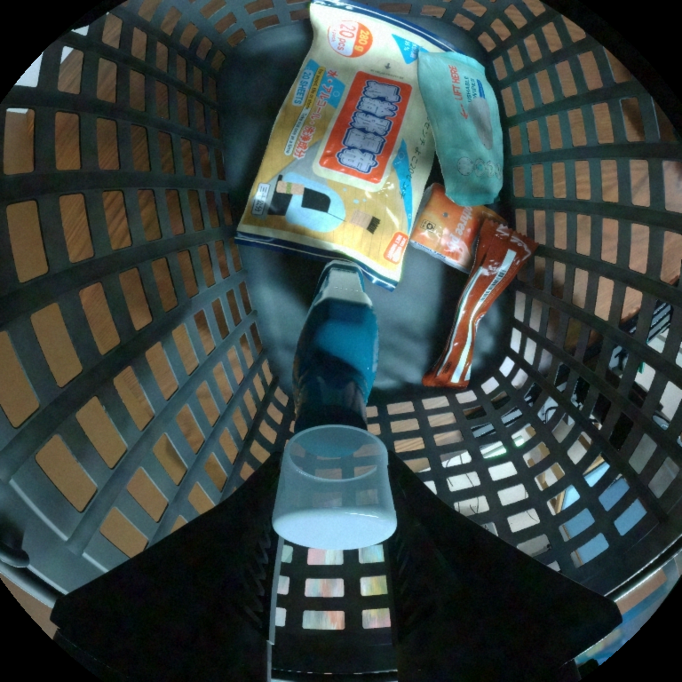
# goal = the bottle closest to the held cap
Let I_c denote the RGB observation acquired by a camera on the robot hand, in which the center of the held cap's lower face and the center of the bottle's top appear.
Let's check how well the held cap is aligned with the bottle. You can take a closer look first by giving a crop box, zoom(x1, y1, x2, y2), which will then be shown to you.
zoom(240, 380, 430, 570)
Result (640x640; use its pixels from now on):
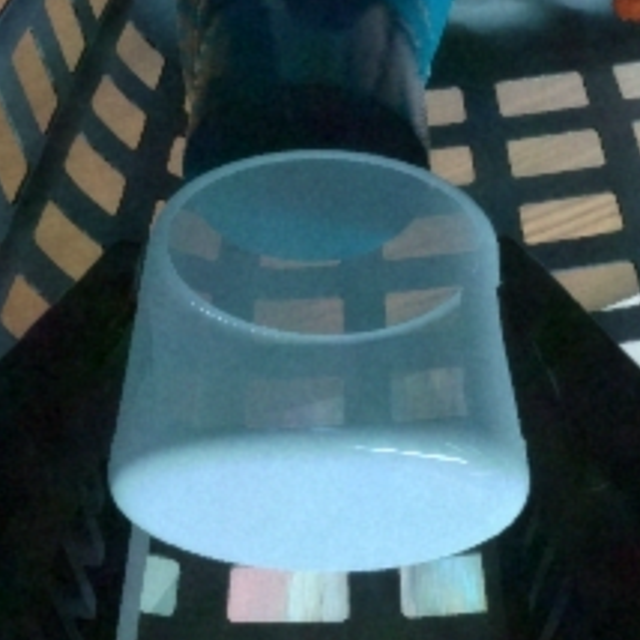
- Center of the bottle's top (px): (306, 187)
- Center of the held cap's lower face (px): (323, 258)
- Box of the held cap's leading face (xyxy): [149, 145, 497, 342]
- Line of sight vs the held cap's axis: 55°
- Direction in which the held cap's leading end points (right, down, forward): [0.01, -0.53, 0.85]
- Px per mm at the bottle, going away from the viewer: 6.9
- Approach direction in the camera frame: [0.00, -0.42, 0.91]
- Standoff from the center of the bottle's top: 9.5 mm
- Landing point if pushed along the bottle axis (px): (324, 190)

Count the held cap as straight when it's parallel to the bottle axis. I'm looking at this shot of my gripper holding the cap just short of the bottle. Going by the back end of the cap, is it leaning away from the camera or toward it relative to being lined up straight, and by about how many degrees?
Away from the camera, 7°
